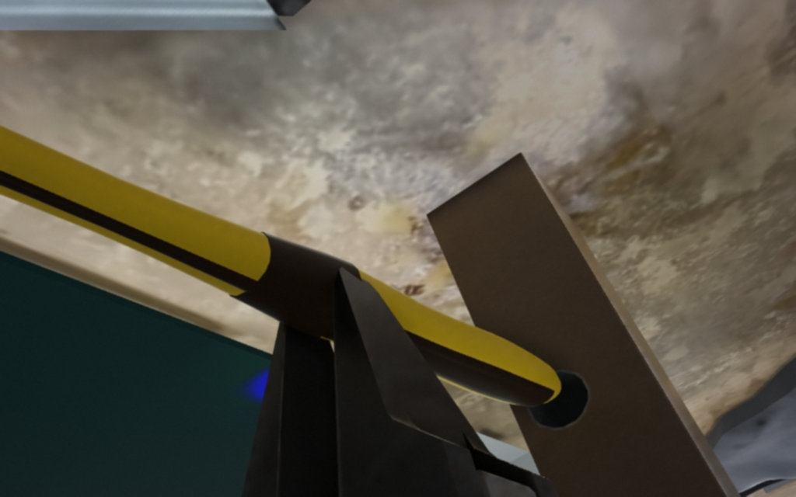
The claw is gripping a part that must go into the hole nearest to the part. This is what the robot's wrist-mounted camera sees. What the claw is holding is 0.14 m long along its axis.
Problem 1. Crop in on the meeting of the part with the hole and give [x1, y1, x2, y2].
[410, 280, 620, 490]
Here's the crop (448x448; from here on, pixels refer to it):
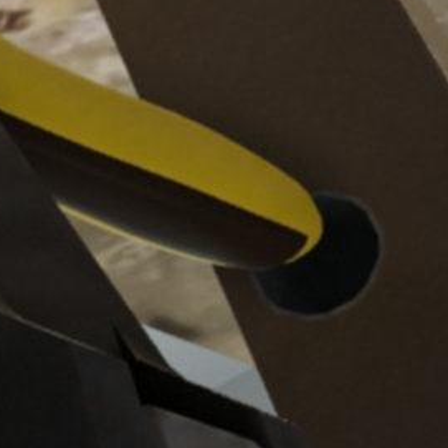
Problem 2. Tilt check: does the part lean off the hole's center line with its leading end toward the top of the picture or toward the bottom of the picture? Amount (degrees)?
up, 1°
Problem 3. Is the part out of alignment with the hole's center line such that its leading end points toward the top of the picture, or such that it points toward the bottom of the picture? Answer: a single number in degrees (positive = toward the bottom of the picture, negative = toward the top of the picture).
-1
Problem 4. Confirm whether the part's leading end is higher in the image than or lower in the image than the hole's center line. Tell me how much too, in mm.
higher, 0.2 mm
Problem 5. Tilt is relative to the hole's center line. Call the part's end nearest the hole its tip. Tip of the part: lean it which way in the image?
Left
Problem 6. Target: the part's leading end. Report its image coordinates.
[299, 238]
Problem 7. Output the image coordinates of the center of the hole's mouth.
[315, 254]
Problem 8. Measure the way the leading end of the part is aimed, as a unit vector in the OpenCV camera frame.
[0.62, 0.34, 0.70]
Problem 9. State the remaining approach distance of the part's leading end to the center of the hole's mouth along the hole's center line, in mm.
5.4 mm
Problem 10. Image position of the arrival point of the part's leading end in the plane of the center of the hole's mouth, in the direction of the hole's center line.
[318, 252]
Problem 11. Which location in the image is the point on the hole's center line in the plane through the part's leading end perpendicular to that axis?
[296, 241]
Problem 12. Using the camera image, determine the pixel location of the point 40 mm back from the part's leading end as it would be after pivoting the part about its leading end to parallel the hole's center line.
[114, 109]
